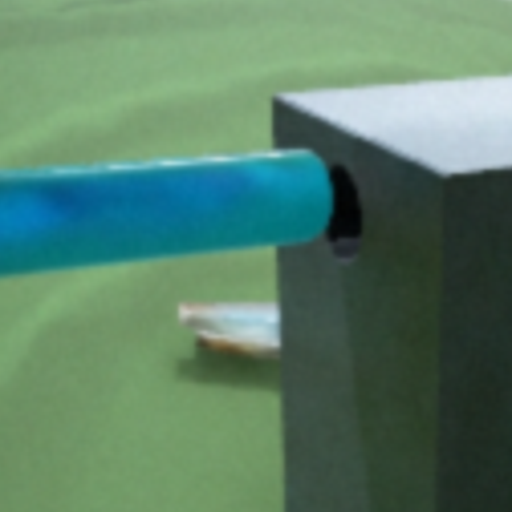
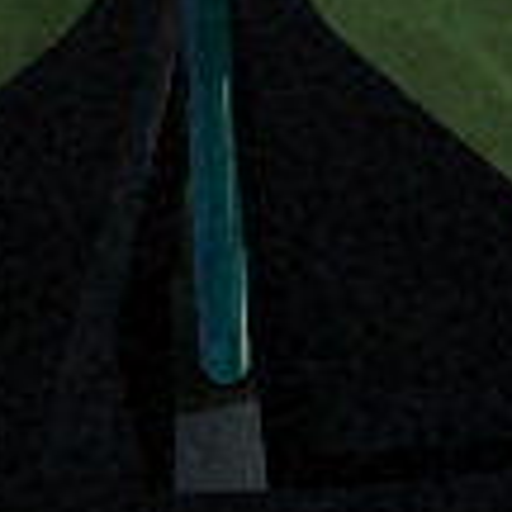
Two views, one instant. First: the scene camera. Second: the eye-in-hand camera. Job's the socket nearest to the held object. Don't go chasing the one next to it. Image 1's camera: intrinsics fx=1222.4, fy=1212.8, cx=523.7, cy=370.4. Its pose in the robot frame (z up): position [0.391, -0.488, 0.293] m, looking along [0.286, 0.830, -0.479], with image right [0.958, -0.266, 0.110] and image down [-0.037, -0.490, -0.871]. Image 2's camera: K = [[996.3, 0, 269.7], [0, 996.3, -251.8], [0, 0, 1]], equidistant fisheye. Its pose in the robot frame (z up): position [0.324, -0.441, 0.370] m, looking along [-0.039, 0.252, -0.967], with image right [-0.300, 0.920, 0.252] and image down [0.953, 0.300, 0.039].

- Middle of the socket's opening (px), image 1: (341, 214)
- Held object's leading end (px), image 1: (317, 194)
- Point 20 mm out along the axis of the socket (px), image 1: (110, 247)
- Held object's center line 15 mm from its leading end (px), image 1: (141, 211)
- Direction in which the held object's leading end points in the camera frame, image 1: [0.81, -0.17, 0.56]
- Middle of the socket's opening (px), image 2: (227, 373)
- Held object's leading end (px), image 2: (225, 369)
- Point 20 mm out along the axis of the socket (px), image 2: (221, 261)
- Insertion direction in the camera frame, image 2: [0.02, 1.00, 0.05]
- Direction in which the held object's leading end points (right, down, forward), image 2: [0.02, 1.00, 0.08]
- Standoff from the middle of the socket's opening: 2.7 mm
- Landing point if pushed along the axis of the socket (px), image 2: (225, 383)
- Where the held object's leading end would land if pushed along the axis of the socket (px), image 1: (346, 190)
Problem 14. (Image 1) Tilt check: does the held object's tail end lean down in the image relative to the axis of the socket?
No
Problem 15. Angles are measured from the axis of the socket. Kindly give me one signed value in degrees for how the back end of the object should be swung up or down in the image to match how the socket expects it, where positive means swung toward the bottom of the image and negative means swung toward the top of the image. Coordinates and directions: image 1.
+2°
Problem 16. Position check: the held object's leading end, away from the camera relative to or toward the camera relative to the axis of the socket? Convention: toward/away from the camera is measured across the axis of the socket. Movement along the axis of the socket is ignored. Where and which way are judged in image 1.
Toward
